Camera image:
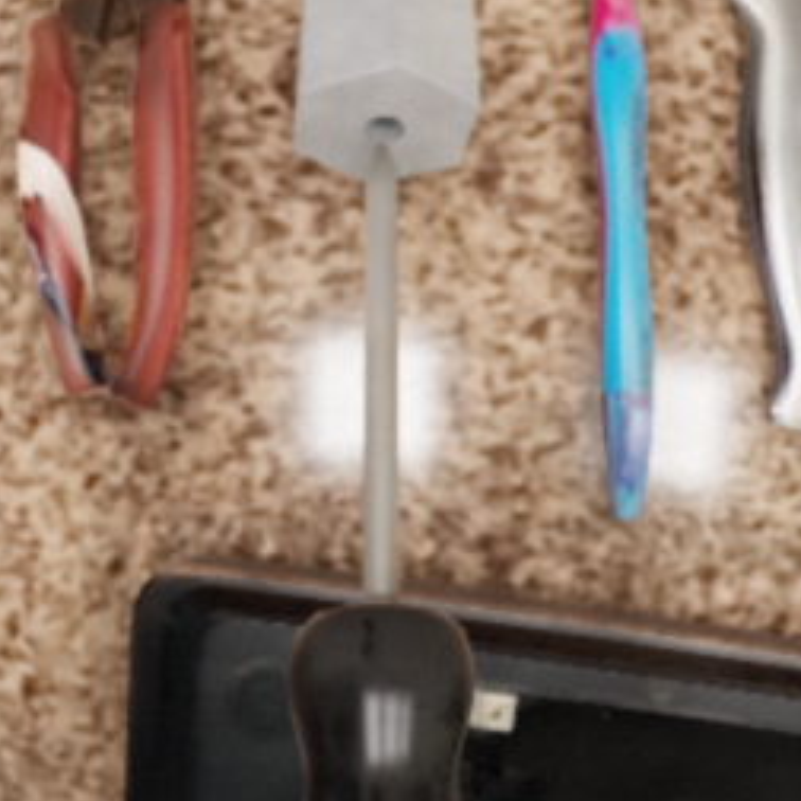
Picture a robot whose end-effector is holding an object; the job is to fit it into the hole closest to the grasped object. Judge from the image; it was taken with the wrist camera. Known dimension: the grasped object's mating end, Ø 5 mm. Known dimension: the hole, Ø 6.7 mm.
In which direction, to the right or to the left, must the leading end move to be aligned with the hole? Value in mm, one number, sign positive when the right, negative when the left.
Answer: 0.5
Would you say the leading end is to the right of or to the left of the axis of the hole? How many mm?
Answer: Left, 0.5 mm
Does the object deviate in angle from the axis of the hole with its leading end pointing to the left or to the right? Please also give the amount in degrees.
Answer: 0°
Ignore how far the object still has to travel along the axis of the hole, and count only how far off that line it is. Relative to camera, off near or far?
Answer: Far
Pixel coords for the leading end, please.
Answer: (381, 145)
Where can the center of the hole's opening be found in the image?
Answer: (384, 129)
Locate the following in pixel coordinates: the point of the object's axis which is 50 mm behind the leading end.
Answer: (382, 423)
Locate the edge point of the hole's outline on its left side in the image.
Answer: (363, 129)
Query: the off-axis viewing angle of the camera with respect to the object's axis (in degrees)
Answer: 53°
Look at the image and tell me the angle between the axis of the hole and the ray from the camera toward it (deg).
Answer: 51°
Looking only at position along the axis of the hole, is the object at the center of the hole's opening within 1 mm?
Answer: Yes
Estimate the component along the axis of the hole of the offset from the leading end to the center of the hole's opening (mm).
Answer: 0.7 mm
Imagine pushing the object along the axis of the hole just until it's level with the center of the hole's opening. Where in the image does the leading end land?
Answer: (381, 142)
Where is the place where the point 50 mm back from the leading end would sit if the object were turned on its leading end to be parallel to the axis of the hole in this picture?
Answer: (382, 420)
